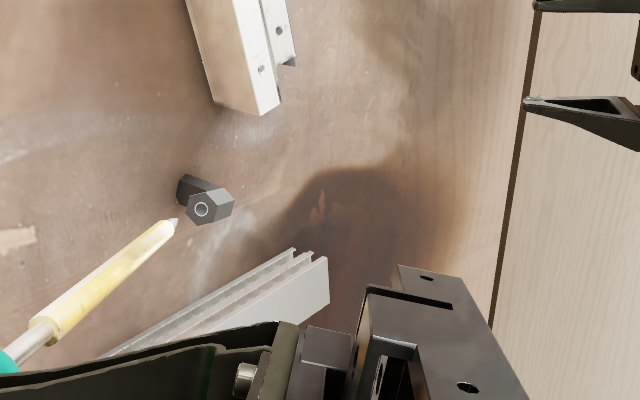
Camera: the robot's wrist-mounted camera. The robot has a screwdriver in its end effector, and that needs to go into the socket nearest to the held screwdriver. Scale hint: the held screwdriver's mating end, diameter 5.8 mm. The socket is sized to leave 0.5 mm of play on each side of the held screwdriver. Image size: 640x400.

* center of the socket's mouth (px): (201, 209)
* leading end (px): (176, 219)
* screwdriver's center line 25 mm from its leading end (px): (164, 229)
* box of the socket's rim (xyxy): [195, 203, 207, 215]
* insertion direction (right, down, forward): [0.19, -0.10, 0.98]
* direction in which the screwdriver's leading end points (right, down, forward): [0.01, -0.16, 0.99]
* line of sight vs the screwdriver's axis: 16°
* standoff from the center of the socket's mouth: 31.4 mm
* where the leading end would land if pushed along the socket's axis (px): (198, 212)
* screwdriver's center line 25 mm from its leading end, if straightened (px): (155, 226)
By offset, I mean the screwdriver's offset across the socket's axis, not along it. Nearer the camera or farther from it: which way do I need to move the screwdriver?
Nearer the camera.
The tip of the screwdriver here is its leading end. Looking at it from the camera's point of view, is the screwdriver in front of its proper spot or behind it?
behind
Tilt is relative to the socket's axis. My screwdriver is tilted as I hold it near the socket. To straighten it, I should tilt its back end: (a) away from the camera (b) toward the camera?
a
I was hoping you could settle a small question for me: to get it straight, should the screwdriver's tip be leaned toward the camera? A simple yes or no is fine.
Yes
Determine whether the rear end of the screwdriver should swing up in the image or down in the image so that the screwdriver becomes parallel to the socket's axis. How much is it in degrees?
6° up
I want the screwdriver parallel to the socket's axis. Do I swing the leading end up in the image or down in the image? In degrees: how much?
6° down
